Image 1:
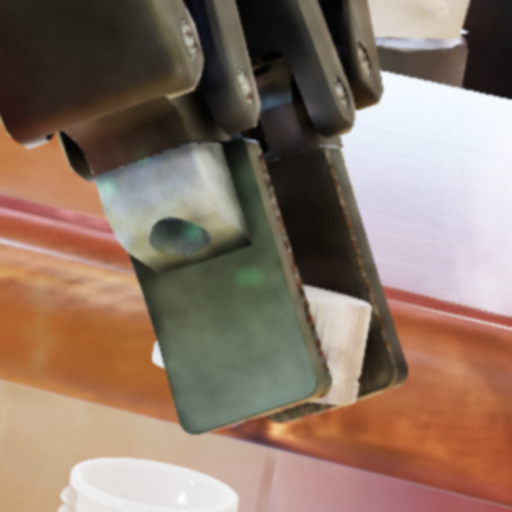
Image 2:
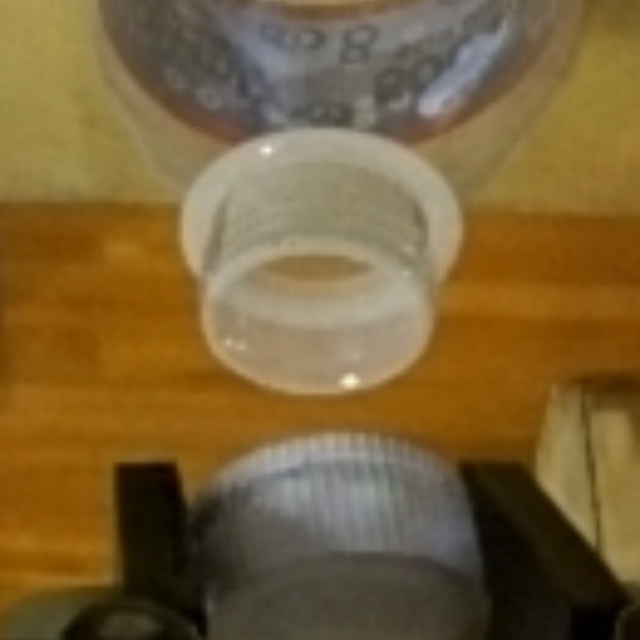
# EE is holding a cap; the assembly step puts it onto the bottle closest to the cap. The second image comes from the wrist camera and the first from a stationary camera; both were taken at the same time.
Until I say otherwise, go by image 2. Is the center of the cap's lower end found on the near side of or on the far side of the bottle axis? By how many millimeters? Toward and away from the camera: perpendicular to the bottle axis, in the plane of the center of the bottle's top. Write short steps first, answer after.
Image 2: leading end at [323, 517], bottle at [315, 324]
Image 1: leading end at [253, 382], bottle at [155, 484]
Let g be the gap along the axis, d the offset away from image 2's camera, and s the offset to the right in image 2
s ≈ 1.6 mm
In image 2 it looks 20.9 mm out along the axis: 0.75 g + 0.67 d = 20.9
In image 1 it looks 11.3 mm across the axis (right is positive): 0.98 d + 0.21 s = 11.3
Solving: g = 17.9 mm, d = 11.2 mm
=> Far side, 11.2 mm
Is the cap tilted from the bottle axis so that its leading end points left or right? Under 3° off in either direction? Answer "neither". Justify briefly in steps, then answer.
Leading end at [323, 517]
10 mm back along its center line: [336, 595]
If it were straight, that would be at [321, 596]
The difference has a component of 15.7 px right
At about 9.79 px/mm, that's 15.7 / 9.79 = 1.6 mm
Its back end leans asin(1.6 / 10) = 9° that way, so its leading end points left
=> Left
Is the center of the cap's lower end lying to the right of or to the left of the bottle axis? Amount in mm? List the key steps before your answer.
Leading end at [323, 517], bottle at [315, 324]
Gap along the axis ≈ 18.1 mm
Pushed straight on, it lands at [327, 388]
Its miss has a component of 14.4 px right
Scale that way ≈ 8.98 px/mm
Offset = 14.4 / 8.98 = 1.6 mm
=> Right, 1.6 mm
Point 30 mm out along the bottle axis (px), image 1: [191, 288]
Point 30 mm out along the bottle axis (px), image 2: [306, 551]
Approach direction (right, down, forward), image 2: [0.16, -0.76, 0.63]
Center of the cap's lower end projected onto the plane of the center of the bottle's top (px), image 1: [231, 500]
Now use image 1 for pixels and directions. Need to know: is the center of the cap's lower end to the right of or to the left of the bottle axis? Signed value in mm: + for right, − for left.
11.3
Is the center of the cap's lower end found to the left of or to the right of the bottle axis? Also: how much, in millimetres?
Right, 11.3 mm
